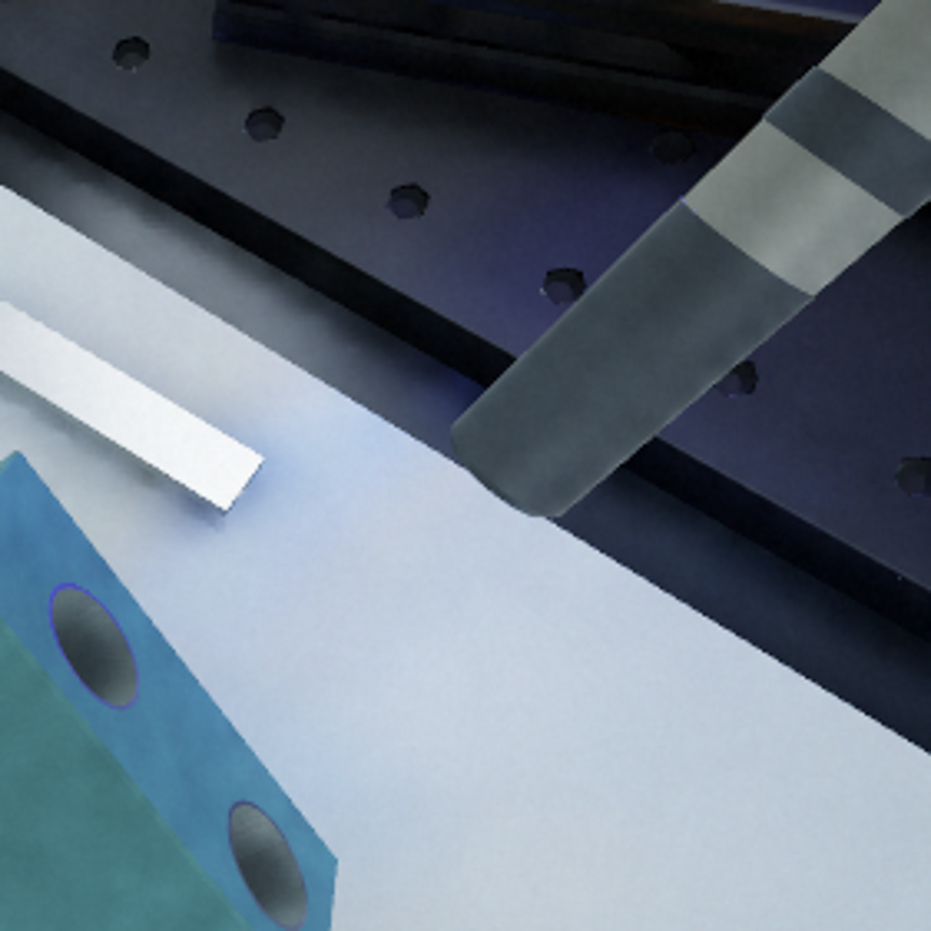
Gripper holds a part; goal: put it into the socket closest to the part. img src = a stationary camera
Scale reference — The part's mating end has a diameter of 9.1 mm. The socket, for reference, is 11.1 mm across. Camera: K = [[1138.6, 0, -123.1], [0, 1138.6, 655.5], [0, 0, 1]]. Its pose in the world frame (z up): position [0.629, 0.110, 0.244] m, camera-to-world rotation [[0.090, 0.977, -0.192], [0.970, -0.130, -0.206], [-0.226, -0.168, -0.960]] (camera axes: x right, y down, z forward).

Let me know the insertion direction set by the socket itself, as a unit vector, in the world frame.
[0.26, -0.83, -0.49]

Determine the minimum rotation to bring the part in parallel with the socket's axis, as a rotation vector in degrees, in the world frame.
[-12, 3, -12]

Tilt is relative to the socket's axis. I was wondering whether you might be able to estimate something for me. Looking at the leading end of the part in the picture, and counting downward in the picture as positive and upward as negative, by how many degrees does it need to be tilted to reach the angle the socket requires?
-15.7°

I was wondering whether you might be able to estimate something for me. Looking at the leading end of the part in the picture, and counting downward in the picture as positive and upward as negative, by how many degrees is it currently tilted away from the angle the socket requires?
+15.7°

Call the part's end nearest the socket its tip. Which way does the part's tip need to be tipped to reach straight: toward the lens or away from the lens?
Toward the lens, by 8.2°.

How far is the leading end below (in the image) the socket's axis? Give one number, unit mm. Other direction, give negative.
3.5

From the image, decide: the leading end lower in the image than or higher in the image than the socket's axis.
Lower

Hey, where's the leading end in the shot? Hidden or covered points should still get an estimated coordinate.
(498, 476)

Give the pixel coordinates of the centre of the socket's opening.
(95, 645)

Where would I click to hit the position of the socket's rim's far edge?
(121, 632)

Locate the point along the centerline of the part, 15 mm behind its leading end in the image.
(698, 291)

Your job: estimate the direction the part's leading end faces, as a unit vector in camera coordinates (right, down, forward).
[-0.44, 0.63, 0.65]

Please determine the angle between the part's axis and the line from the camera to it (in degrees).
74.4

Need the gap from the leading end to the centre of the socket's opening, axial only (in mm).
32.7

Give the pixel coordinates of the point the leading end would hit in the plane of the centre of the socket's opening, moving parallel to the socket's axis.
(113, 681)
